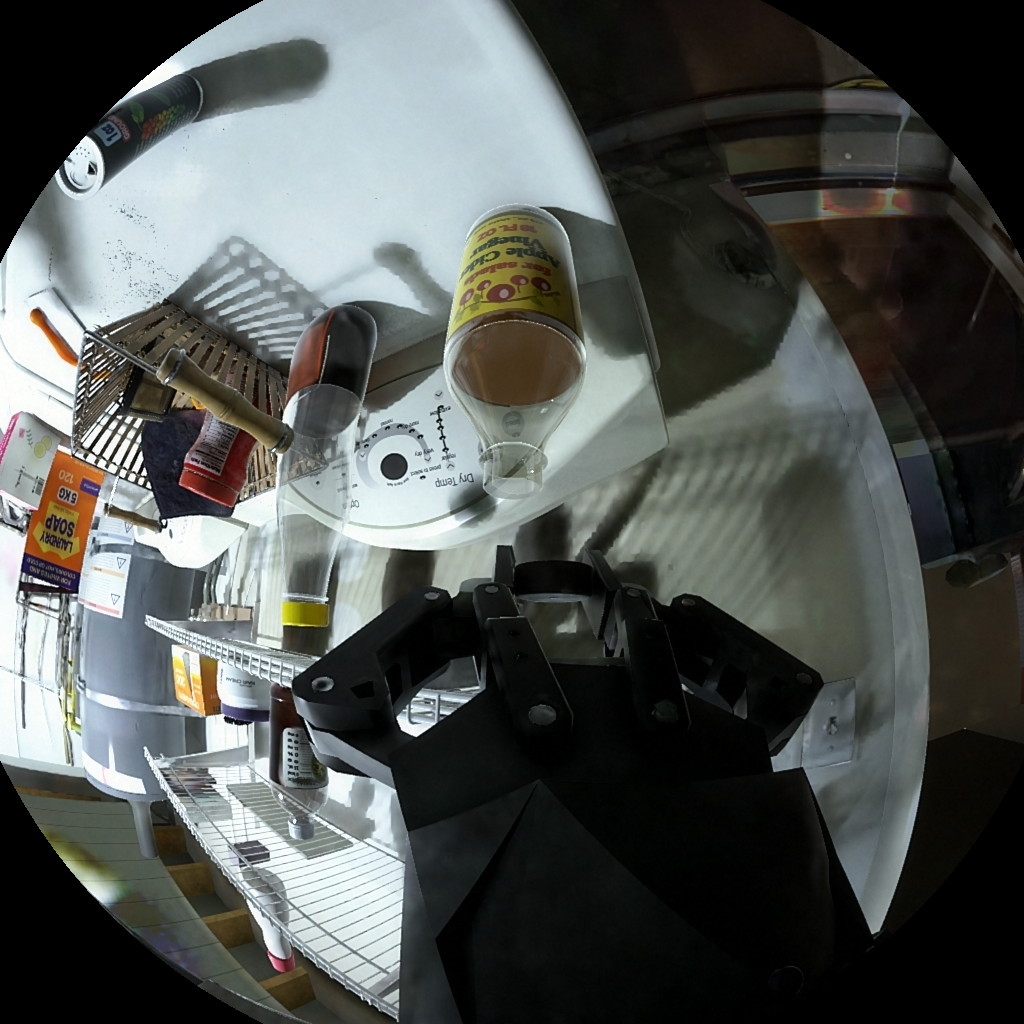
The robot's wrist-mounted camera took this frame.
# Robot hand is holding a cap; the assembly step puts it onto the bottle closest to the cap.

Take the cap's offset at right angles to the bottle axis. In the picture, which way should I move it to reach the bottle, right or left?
left

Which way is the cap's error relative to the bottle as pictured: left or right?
Right
